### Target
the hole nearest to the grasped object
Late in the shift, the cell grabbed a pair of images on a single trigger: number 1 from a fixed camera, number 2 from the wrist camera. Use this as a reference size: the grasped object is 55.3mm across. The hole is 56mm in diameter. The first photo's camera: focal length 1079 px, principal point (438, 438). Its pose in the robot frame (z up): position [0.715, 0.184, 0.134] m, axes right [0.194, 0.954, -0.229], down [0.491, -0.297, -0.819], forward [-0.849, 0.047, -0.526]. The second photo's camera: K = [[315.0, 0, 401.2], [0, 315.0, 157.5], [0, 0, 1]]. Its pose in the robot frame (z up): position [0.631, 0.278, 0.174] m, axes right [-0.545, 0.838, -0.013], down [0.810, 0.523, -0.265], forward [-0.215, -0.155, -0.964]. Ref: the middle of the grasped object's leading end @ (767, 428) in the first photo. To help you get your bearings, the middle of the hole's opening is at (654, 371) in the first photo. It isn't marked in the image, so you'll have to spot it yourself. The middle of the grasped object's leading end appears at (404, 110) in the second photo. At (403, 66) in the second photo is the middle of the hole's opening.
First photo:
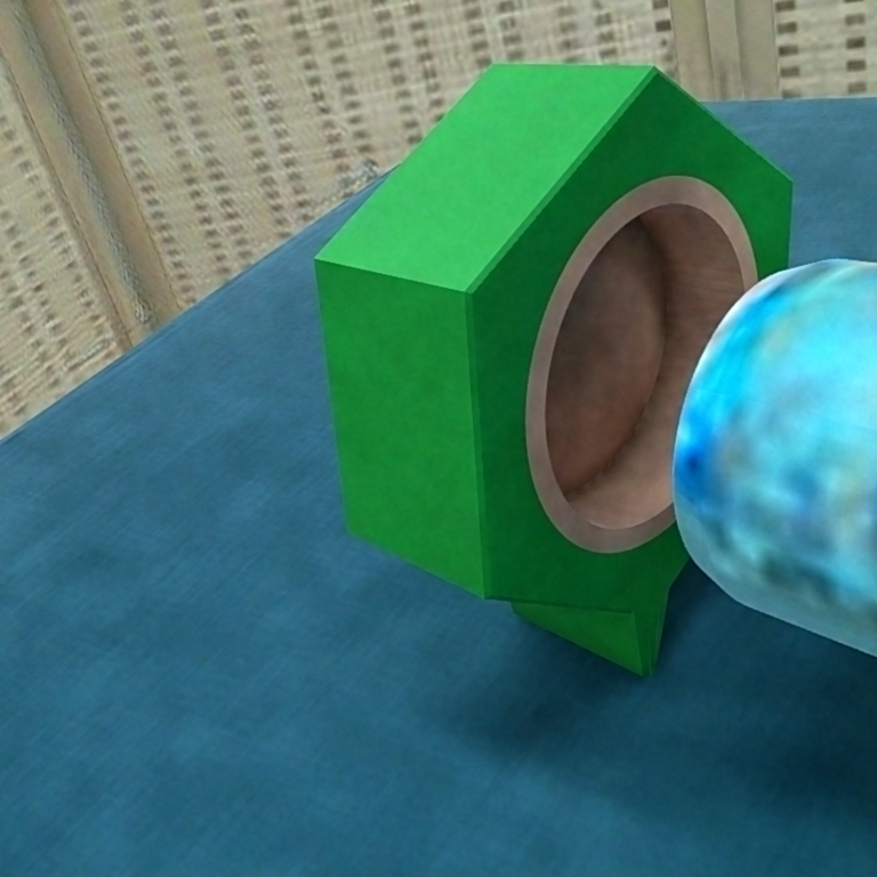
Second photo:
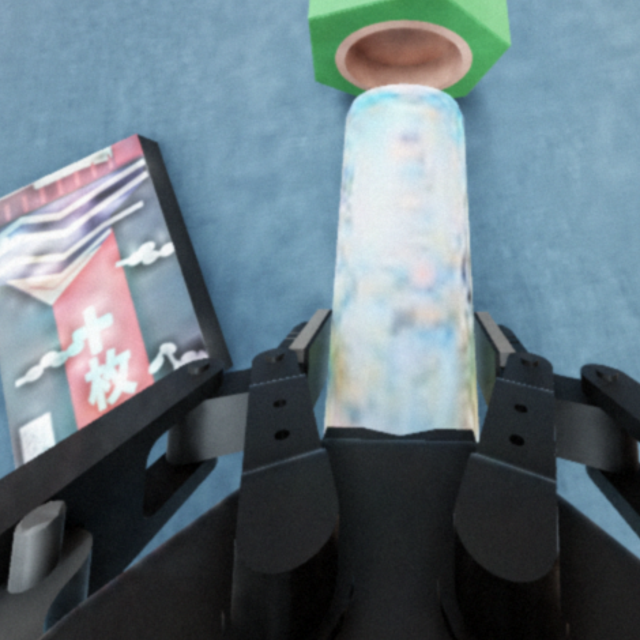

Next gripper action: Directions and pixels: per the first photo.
Move the grasped object 4.3 mm toward the top of the picture and 4.1 mm toward the viewer. Then push it straight in.
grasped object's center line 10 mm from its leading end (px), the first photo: (824, 442)
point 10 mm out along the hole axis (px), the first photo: (705, 383)
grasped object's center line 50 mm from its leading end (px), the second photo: (403, 214)
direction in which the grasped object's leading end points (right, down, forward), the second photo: [0.01, -0.96, 0.30]
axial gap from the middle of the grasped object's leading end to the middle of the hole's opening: 20.6 mm
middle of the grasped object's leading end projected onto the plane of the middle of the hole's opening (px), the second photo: (404, 72)
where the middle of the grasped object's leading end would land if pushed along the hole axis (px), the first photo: (660, 399)
